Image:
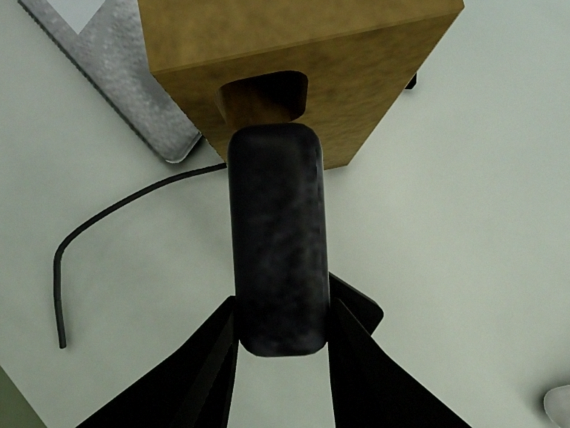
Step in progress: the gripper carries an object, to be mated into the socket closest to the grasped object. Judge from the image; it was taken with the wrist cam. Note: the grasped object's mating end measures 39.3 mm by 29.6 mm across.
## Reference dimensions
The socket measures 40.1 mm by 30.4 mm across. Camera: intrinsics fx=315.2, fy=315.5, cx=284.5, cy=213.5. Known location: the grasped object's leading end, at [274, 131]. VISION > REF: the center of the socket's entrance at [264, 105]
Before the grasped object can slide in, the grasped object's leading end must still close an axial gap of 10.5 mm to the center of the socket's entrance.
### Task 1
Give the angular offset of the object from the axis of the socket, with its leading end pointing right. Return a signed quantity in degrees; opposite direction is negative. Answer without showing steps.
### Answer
9
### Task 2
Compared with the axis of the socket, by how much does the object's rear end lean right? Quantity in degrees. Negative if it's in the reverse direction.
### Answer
-9
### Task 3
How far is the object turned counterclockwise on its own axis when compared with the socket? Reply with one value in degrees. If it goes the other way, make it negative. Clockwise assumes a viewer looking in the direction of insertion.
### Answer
1
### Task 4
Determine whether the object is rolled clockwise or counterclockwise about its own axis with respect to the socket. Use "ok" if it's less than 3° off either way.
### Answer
ok
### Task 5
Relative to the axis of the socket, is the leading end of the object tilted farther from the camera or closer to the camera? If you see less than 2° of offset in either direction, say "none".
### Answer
Closer
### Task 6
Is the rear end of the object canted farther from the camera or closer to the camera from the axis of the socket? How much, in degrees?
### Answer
7° farther
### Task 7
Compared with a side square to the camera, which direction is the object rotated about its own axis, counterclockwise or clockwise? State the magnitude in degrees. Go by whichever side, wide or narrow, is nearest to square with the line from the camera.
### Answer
2° counterclockwise
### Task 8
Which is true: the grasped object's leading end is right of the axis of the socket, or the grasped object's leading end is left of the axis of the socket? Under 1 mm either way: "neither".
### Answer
Right
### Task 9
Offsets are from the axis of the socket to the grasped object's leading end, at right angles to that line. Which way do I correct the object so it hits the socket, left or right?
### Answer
left
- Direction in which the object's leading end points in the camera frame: [-0.05, -1.00, -0.04]
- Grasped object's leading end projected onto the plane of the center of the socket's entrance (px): [268, 102]
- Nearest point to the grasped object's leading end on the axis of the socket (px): [269, 134]
